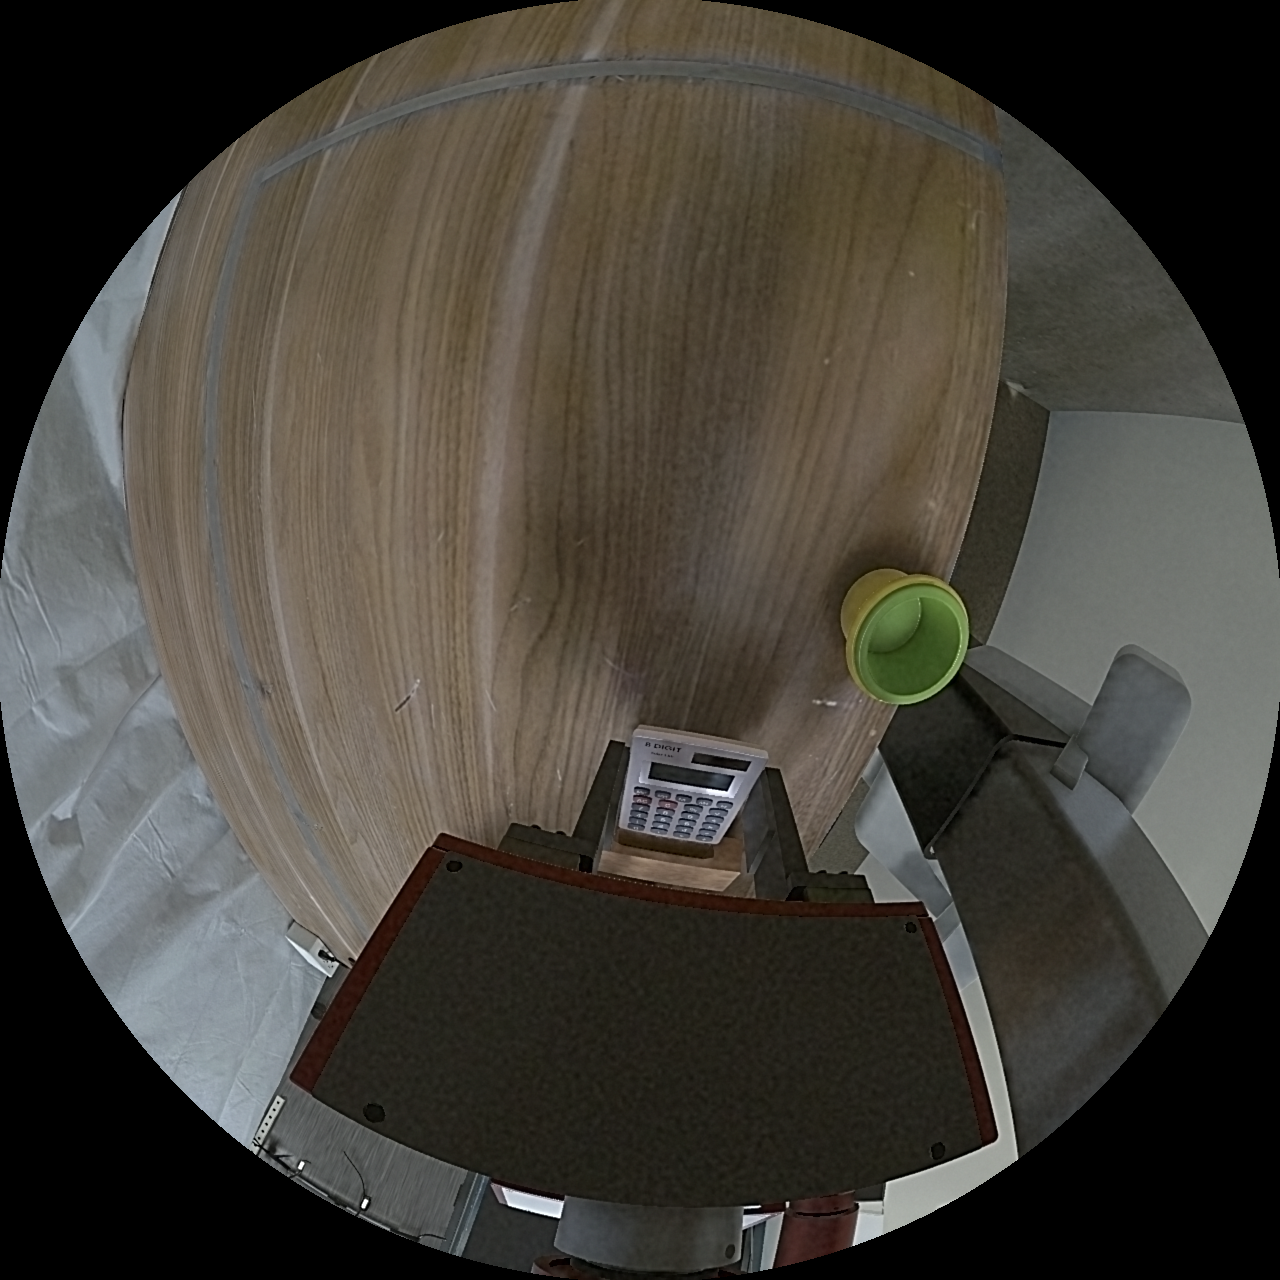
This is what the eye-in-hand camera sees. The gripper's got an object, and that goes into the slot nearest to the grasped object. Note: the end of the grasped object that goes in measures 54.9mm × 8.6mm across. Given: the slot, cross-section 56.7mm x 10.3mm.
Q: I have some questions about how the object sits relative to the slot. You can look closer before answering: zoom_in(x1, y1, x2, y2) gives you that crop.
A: zoom_in(560, 710, 740, 890)
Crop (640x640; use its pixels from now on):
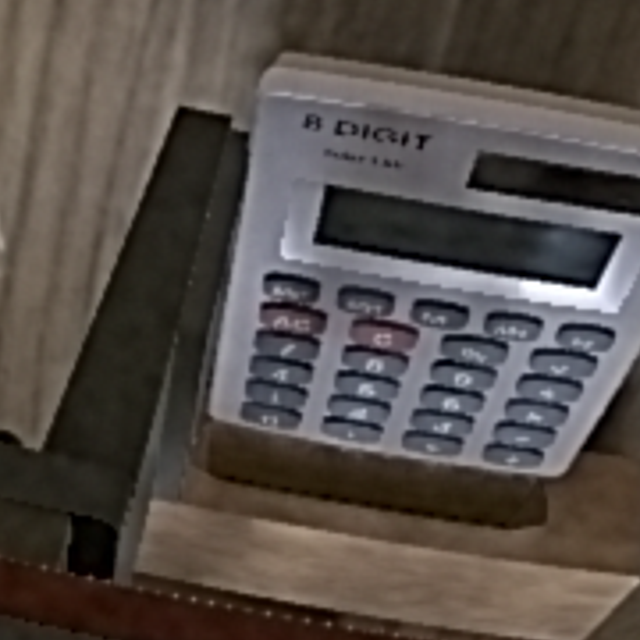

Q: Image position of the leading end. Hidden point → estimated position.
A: [386, 437]

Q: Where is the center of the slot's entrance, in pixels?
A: [370, 478]

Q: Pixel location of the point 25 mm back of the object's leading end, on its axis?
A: [414, 364]

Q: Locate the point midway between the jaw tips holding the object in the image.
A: [461, 258]

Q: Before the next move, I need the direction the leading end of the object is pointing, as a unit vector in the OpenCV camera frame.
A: [-0.10, 0.75, 0.65]

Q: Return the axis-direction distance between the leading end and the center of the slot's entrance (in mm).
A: 8 mm

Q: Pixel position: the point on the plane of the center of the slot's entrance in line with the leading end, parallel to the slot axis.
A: [379, 455]

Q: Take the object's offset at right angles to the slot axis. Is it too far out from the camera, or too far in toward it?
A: Too far out from the camera, 4 mm.

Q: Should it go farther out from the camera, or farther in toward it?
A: Farther in toward the camera, 4 mm.

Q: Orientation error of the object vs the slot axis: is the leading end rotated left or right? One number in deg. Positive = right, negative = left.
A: -0.8

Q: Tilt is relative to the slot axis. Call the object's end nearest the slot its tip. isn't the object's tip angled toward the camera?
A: yes

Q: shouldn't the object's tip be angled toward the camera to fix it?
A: no
